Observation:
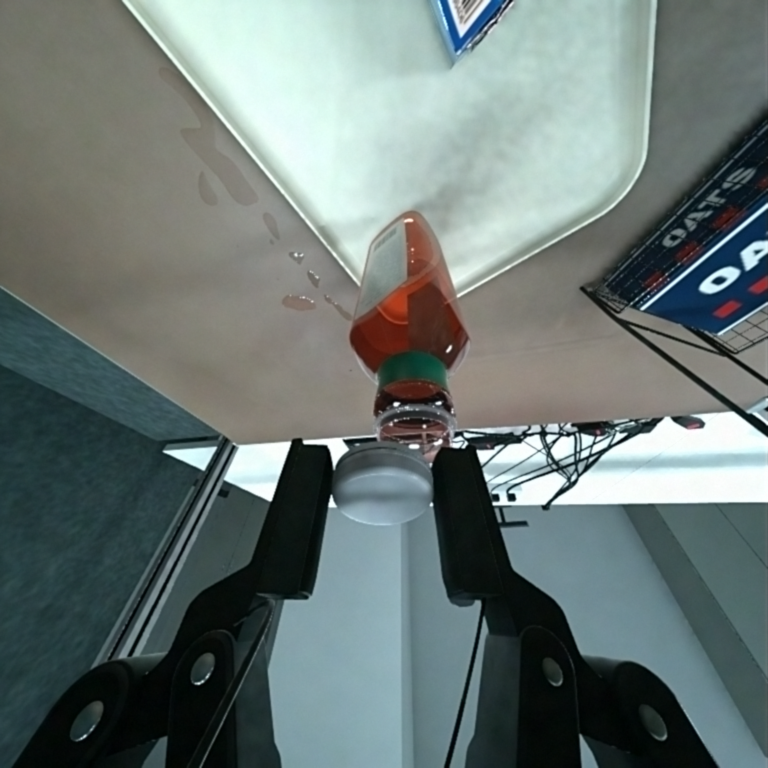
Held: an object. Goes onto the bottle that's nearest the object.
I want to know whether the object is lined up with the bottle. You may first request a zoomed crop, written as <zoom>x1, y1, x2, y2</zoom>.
<zoom>230, 340, 480, 590</zoom>
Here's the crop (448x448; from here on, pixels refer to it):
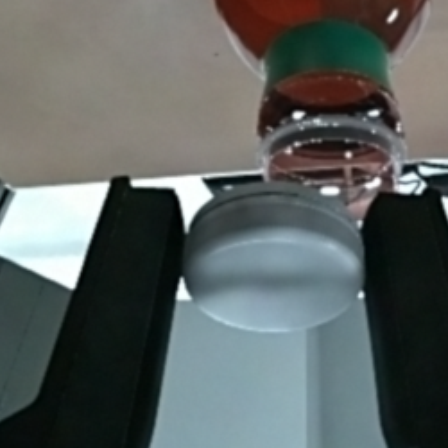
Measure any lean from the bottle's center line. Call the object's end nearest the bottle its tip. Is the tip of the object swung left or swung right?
It's swung left.
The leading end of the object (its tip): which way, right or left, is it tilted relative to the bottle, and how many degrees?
Left, 3°
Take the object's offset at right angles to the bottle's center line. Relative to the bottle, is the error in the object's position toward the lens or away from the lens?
Toward the lens
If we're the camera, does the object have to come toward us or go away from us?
away from us
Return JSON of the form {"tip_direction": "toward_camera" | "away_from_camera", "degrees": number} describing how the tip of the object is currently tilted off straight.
{"tip_direction": "away_from_camera", "degrees": 15}
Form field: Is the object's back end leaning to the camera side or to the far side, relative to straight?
The back end leans 15° to the camera side.
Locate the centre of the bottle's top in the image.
(331, 210)
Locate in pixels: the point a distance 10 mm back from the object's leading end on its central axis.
(273, 281)
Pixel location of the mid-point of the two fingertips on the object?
(274, 194)
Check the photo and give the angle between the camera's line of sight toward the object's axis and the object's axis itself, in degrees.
55°
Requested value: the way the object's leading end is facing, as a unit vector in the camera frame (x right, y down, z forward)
[0.00, -0.56, 0.83]
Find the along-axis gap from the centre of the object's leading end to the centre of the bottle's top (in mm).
9.6 mm
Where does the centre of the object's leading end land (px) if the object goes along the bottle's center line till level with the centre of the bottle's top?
(275, 201)
